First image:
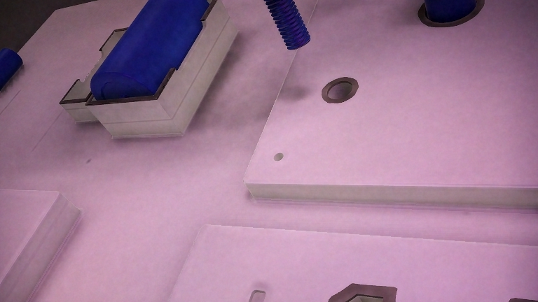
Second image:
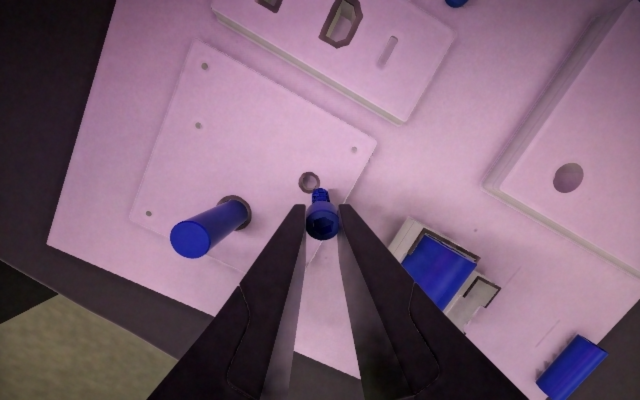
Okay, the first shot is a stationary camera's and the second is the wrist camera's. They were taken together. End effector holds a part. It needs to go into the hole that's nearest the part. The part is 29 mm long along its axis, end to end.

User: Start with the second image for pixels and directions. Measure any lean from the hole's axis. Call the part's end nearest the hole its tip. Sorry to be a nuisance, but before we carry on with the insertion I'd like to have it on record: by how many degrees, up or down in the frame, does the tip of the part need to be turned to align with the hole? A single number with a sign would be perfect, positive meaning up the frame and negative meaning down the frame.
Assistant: -13°

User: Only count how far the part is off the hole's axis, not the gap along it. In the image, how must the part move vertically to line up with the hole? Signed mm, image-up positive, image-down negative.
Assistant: +4 mm

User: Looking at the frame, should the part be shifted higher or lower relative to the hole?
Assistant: Higher

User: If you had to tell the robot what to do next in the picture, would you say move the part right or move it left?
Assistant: I'd say move it left.

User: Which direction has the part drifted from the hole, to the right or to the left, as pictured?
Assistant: It has drifted to the right.

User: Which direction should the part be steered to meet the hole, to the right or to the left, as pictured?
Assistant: It should be steered to the left.
